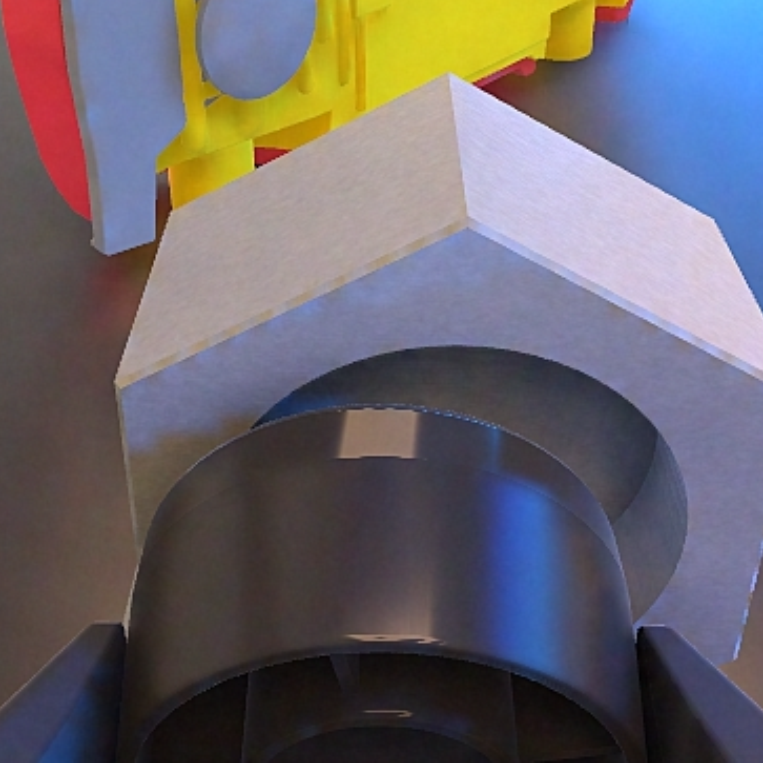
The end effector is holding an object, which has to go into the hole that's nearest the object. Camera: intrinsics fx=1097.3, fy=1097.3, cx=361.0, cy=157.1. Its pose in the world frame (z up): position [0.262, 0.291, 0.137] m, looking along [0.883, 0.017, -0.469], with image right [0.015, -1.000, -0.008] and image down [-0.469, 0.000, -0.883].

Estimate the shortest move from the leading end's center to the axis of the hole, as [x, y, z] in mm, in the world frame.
[0.0, -7.2, 0.2]
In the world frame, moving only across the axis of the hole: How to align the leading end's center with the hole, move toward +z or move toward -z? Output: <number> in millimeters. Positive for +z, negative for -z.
0.2
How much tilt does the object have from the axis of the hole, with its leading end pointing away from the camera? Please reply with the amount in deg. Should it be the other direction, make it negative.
-4
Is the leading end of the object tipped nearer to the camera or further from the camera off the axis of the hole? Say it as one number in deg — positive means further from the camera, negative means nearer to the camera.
-4
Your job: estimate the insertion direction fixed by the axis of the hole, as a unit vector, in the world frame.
[1.00, 0.00, 0.00]
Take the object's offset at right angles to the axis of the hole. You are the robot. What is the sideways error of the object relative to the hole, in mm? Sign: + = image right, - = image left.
-7.2 mm
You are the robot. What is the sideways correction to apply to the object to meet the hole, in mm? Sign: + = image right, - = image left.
+7.2 mm
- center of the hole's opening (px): (449, 534)
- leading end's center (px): (379, 568)
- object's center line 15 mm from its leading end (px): (380, 711)
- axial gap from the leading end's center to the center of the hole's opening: 4.2 mm
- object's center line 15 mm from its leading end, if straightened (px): (379, 703)
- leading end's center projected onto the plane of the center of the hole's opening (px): (379, 535)
